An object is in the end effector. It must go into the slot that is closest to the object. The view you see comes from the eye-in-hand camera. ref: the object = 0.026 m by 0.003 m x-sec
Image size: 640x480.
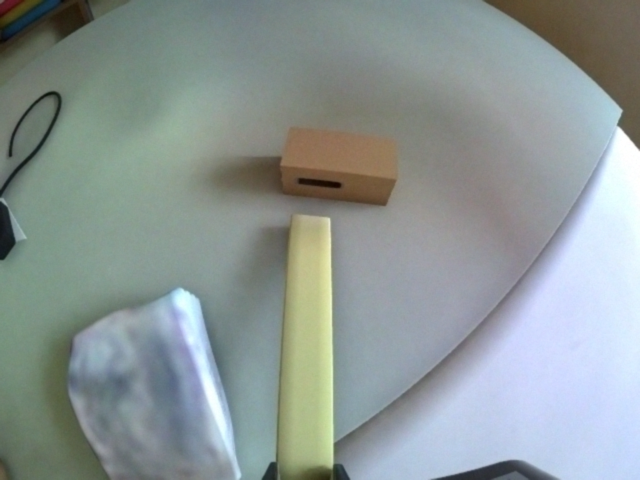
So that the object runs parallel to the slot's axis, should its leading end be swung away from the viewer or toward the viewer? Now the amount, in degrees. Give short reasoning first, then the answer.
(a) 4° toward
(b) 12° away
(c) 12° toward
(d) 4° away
If it were straight, the object would be seen about 60° from end-on
It's seen about 48° from end-on
Its tail end leans 60 - 48 = 12° toward the viewer, so its leading end points away from the viewer
Answer: c
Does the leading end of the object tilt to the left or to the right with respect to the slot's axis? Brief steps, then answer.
Leading end at [310, 217]
50 mm back along its center line: [308, 284]
If it were straight, that would be at [300, 289]
The difference has a component of 7.0 px to the right
At about 1.73 px/mm, that's 7.0 / 1.73 = 4.0 mm
Its tail end leans asin(4.0 / 50) = 5° that way, so its leading end points to the left
Answer: Left
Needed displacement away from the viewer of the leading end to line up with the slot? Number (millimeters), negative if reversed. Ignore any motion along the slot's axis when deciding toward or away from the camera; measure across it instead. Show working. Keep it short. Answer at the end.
Leading end at [310, 217], slot at [319, 183]
Gap along the axis ≈ 21.1 mm
Pushed straight in, it lands at [314, 191]
Its miss has a component of 8.8 px away from the viewer
Scale that way ≈ 0.86 px/mm
Offset = 8.8 / 0.86 = 10.2 mm
Answer: -10.2
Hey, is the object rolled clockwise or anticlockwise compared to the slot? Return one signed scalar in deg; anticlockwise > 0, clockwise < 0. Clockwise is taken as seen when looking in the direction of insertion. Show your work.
Across its leading end, its midline runs from [290, 215] to [329, 219]
Matched to the slot, that would run from [290, 216] to [330, 217]
So it's rolled about 5° clockwise
Answer: -5
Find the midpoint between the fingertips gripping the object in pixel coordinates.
[304, 473]
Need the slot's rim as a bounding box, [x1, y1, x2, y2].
[296, 177, 342, 188]
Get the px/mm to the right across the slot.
1.5
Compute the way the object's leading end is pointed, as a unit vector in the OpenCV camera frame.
[0.00, -0.80, 0.60]
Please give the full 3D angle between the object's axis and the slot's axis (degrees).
12
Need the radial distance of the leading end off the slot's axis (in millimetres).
10.6
